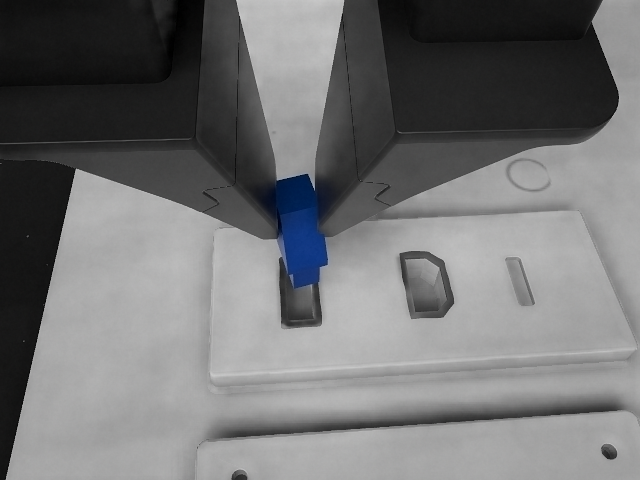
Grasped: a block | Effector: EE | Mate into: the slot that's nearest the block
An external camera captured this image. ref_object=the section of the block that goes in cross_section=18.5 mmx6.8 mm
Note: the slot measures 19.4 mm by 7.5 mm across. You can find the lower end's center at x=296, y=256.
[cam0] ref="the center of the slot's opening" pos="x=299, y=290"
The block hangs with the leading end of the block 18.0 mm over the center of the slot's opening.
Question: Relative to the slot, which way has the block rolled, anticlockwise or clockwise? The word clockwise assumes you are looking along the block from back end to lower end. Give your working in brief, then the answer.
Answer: Across its lower end, its midline runs from x=284, y=259 to x=309, y=253
Matched to the slot, that would run from x=283, y=256 to x=309, y=255
So it's rolled about 13° anticlockwise
=> Anticlockwise

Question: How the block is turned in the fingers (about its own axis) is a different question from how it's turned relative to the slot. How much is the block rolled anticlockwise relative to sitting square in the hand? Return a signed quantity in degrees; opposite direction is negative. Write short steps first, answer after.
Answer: Across its lower end, its midline runs from x=284, y=259 to x=309, y=253
Square in the fingers, that would run from x=283, y=256 to x=309, y=255
So it's rolled about 15° anticlockwise
=> 15

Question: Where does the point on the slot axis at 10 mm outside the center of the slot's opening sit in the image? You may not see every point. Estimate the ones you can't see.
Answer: x=299, y=271

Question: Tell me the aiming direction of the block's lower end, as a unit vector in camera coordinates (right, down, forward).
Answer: [-0.01, 0.56, 0.83]

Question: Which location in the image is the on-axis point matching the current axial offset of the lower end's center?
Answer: x=298, y=254

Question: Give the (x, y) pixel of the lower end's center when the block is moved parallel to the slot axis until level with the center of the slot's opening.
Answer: x=297, y=291
